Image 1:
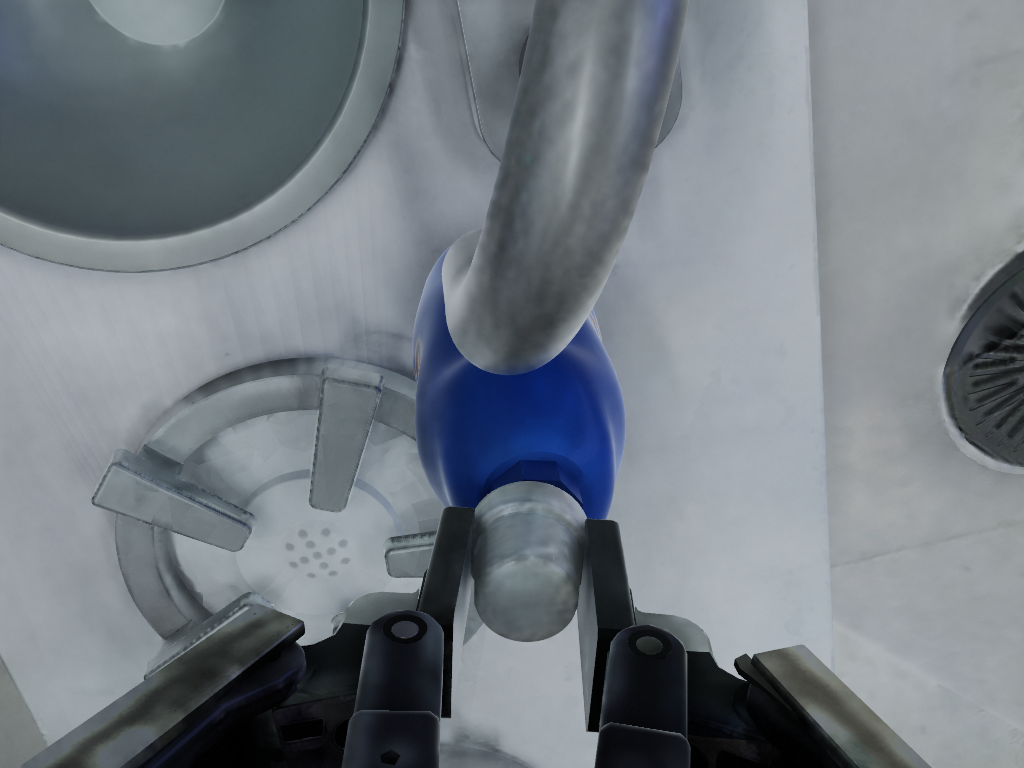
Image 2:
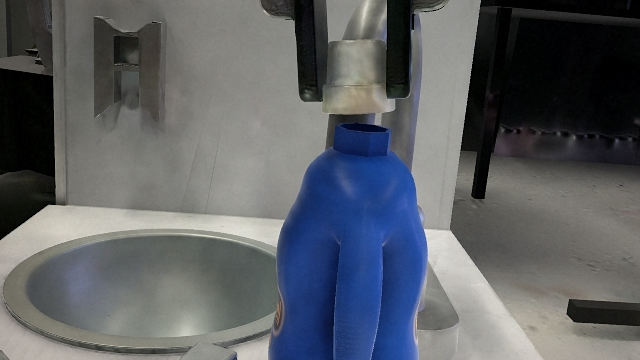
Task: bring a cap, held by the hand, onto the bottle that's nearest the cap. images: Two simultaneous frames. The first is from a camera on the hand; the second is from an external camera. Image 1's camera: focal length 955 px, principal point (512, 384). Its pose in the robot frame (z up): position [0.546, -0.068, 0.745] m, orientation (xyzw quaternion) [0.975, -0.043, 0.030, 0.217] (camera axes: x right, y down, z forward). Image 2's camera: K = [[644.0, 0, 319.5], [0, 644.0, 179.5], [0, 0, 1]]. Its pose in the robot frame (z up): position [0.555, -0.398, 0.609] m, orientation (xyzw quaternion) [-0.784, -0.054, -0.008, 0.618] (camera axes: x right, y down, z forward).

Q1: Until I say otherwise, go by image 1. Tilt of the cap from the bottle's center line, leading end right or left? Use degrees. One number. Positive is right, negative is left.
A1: 6.2
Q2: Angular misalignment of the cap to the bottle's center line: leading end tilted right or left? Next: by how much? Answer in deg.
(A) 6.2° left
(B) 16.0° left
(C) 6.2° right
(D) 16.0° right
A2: C
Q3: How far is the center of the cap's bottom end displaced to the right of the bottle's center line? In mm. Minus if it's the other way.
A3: -2.3
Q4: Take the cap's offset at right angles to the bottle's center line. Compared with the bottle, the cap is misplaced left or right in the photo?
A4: Left
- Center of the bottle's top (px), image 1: (537, 517)
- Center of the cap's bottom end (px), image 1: (529, 532)
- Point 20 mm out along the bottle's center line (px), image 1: (548, 574)
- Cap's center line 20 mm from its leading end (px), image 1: (527, 591)
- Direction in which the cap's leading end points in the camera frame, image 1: [0.03, -0.41, 0.91]
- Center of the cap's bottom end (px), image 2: (358, 111)
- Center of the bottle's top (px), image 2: (363, 127)
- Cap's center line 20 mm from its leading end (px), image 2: (357, 51)
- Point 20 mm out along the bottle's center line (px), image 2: (369, 68)
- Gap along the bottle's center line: 5.3 mm
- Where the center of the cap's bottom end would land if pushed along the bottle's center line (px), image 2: (357, 126)
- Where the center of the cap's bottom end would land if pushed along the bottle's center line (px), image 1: (526, 518)
